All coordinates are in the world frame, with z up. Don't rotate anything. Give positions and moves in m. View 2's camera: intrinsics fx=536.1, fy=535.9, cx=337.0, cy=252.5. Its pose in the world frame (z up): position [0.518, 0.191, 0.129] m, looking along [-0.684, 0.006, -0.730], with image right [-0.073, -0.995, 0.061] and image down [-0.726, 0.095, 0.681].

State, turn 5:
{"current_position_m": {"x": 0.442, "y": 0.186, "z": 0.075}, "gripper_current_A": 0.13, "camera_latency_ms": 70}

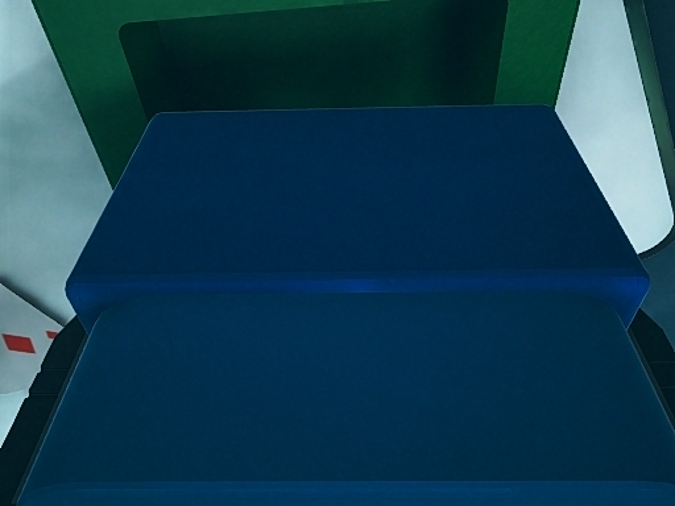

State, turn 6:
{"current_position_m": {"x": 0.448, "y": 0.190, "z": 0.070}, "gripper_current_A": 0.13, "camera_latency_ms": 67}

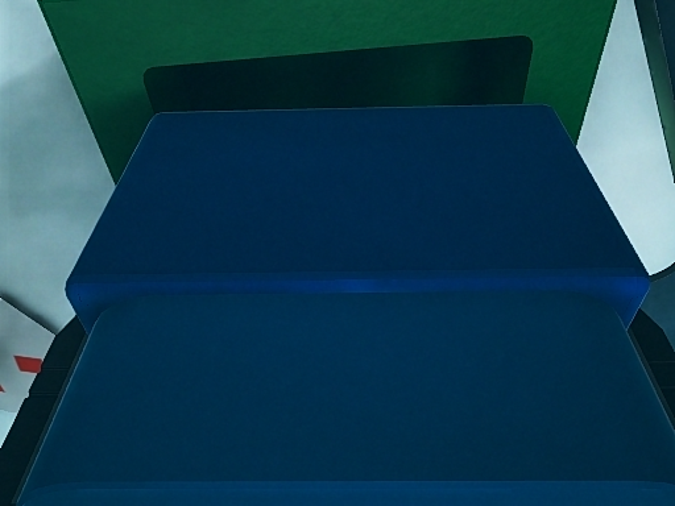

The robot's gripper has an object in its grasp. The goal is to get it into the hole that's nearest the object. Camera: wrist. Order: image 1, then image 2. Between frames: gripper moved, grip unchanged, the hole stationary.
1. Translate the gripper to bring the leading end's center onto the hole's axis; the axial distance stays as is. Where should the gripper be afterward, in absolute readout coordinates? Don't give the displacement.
{"x": 0.449, "y": 0.190, "z": 0.070}
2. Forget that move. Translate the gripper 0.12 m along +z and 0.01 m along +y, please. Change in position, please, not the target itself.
{"x": 0.000, "y": 0.010, "z": 0.120}
